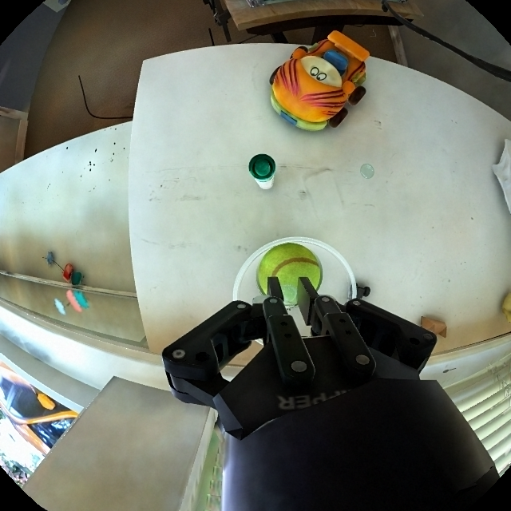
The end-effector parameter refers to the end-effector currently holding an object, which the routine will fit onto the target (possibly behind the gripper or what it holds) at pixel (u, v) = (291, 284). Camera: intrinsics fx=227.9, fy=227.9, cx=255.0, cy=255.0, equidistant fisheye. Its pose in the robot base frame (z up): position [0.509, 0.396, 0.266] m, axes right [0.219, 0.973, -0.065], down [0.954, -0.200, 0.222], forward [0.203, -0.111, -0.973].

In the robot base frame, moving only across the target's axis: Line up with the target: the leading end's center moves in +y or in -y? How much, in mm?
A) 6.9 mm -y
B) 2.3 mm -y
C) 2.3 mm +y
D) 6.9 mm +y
D
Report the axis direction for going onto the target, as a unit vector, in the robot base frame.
[0.00, 0.00, -1.00]
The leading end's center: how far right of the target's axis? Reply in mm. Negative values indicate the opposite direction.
-6.9
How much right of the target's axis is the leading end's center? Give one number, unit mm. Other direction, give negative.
-6.9
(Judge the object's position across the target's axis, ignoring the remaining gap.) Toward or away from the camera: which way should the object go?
Away from the camera
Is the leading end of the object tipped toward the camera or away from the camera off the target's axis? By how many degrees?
Can't tell exactly from this view: somewhere between 26° toward and 3° away. A closer look or another angle would help.
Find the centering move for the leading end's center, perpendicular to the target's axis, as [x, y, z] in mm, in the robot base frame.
[2.7, 6.9, 0.0]
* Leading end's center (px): (285, 294)
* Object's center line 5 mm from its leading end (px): (286, 297)
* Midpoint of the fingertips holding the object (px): (286, 288)
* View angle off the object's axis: 30°
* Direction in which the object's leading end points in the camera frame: [-0.03, -0.33, 0.94]
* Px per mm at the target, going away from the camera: 1.0
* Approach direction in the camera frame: [0.07, -0.22, 0.97]
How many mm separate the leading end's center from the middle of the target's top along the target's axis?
Unclear from this far: about 18 to 40 mm. A closer look would help.
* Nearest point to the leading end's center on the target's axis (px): (294, 296)
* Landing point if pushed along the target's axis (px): (283, 282)
